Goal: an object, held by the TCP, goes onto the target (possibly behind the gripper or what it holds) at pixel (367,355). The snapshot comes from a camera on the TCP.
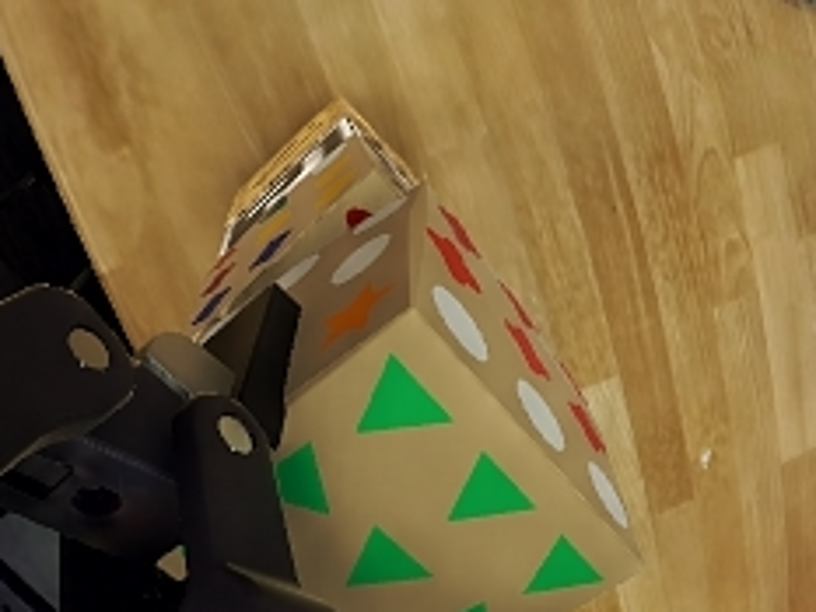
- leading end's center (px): (391, 364)
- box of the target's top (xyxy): [174, 164, 552, 516]
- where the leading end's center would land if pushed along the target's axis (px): (387, 350)
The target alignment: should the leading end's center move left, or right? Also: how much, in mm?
left, 4.3 mm
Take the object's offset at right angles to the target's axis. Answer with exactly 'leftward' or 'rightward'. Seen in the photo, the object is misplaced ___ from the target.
rightward
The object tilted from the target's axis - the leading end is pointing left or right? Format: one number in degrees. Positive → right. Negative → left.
+8
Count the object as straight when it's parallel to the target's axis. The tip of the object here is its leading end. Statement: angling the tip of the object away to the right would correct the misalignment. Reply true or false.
false
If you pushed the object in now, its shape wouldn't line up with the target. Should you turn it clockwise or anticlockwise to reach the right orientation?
Turn it anticlockwise.
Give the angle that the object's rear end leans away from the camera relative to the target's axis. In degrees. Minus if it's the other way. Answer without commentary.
+5
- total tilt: 9 degrees
